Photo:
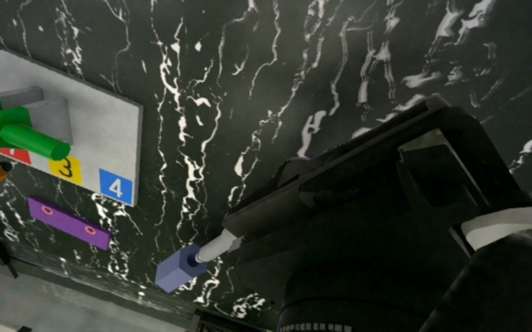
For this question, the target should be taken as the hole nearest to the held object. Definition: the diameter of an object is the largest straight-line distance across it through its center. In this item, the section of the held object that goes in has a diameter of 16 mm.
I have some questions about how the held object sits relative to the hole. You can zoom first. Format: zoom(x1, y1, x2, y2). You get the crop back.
zoom(160, 220, 260, 320)
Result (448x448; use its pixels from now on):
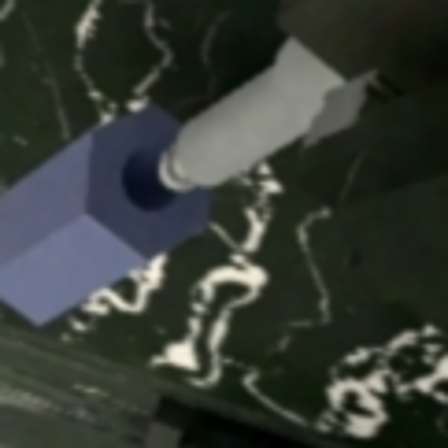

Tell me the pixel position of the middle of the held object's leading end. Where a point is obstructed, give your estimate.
(173, 172)

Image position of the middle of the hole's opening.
(151, 178)

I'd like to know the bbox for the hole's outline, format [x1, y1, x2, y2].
[122, 146, 180, 212]

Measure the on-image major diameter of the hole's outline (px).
67 px

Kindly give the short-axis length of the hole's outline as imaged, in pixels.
57 px

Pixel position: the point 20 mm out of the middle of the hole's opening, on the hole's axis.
(195, 150)

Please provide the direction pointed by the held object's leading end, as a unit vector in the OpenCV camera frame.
[-0.69, 0.54, 0.48]

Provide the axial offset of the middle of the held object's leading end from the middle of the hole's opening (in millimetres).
17.9 mm

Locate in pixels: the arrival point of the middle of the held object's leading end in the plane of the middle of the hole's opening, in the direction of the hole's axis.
(134, 197)

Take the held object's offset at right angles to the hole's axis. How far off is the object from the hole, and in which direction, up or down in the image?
1.6 mm down

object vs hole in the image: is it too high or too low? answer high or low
low

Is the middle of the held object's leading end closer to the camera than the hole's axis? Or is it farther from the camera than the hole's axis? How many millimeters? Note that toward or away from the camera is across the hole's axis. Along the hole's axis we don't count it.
closer, 6.8 mm

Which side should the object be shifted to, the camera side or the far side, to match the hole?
The far side, 6.8 mm.

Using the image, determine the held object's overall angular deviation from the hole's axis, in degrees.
1°
